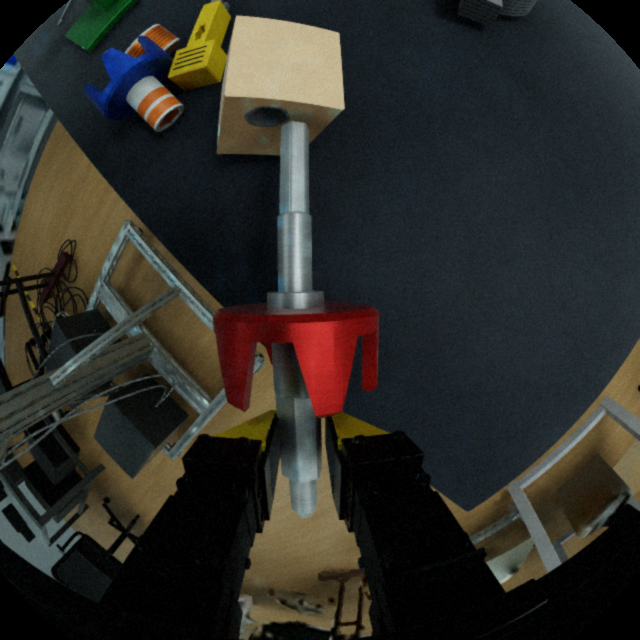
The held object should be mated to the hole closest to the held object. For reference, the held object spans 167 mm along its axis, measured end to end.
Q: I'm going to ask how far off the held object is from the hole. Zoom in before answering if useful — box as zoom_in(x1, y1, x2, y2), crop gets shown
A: zoom_in(200, 60, 370, 230)
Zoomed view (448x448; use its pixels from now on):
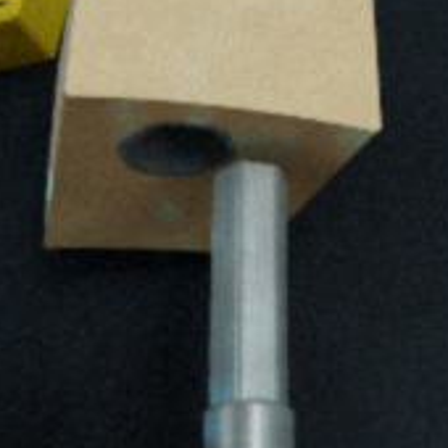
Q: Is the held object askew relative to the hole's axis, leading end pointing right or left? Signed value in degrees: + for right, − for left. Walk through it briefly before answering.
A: Leading end at (250, 175)
30 mm back along its center line: (248, 357)
If it were straight, that would be at (252, 362)
The difference has a component of 4.1 px left
At about 7.25 px/mm, that's 4.1 / 7.25 = 0.6 mm
Its back end leans asin(0.6 / 30) = 1° that way, so its leading end points right
=> 1
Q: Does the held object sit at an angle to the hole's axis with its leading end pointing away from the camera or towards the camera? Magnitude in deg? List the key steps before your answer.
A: Leading end at (250, 175)
30 mm back along its center line: (248, 357)
If it were straight, that would be at (252, 362)
The difference has a component of 4.3 px towards the camera
At about 1.62 px/mm, that's 4.3 / 1.62 = 2.7 mm
Its back end leans asin(2.7 / 30) = 5° that way, so its leading end points away from the camera
=> away, 5°
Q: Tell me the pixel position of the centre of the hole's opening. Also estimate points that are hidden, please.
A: (177, 150)
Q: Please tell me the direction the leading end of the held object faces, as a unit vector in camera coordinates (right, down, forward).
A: [-0.01, -0.99, -0.13]
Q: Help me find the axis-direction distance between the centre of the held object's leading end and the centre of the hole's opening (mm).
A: 5.0 mm
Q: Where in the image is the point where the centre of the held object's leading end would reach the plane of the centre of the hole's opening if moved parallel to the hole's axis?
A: (250, 148)
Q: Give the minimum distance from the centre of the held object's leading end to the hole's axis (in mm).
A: 10.8 mm
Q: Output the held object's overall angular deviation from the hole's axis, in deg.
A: 5°
